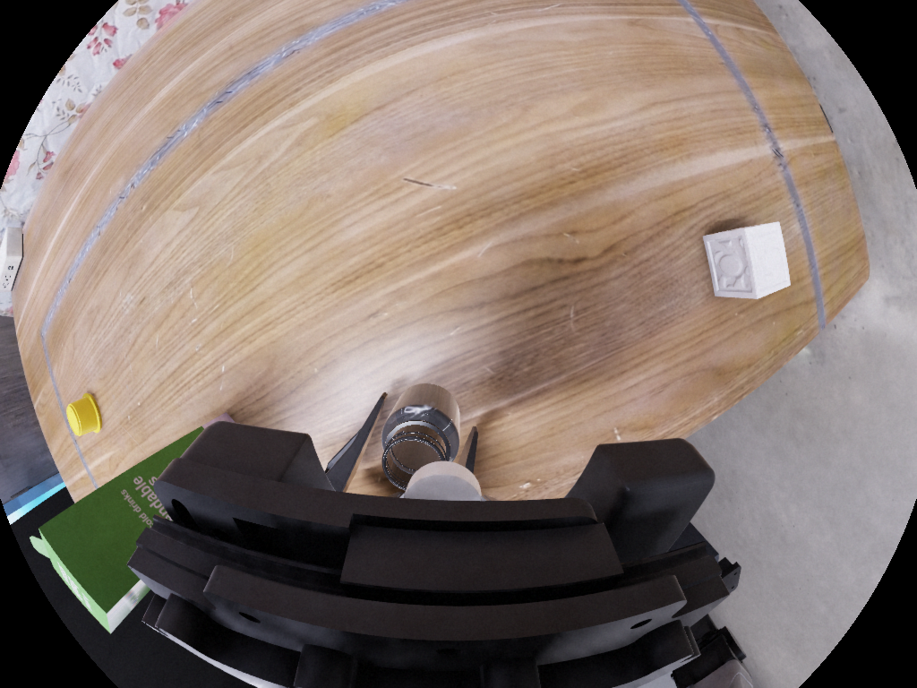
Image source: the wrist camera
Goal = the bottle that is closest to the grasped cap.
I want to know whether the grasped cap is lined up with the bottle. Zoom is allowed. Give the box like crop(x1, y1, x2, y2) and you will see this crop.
crop(340, 380, 540, 580)
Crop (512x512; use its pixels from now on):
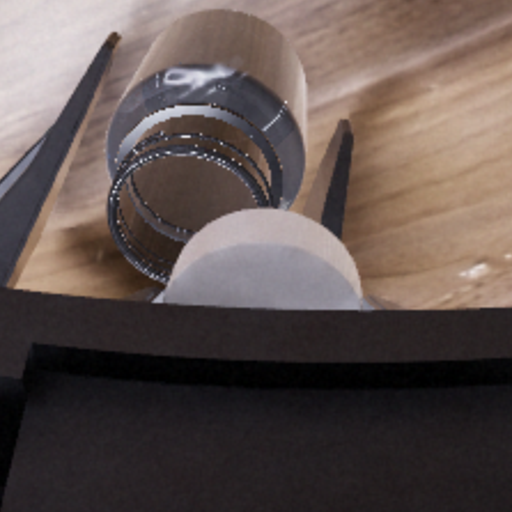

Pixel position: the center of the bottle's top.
(187, 221)

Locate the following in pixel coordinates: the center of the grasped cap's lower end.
(265, 295)

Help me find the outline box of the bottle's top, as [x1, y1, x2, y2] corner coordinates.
[105, 147, 271, 289]

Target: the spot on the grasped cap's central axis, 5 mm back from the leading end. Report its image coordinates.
(264, 306)

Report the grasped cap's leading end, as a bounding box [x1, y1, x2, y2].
[171, 208, 360, 376]

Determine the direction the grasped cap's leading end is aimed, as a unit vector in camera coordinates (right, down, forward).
[0.00, 0.04, 1.00]

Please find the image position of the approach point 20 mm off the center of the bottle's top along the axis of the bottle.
(172, 276)

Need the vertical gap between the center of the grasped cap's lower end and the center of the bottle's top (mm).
6.8 mm

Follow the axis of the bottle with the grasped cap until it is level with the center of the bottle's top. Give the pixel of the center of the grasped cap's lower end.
(267, 277)

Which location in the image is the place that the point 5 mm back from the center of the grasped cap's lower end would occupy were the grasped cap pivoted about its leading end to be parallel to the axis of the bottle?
(264, 310)

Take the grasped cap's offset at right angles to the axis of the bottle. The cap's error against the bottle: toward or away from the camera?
Away

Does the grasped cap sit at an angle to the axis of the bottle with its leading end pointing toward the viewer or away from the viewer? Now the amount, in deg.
away, 11°

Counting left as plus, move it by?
17.5 mm

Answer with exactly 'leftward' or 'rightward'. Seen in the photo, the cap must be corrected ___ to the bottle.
leftward
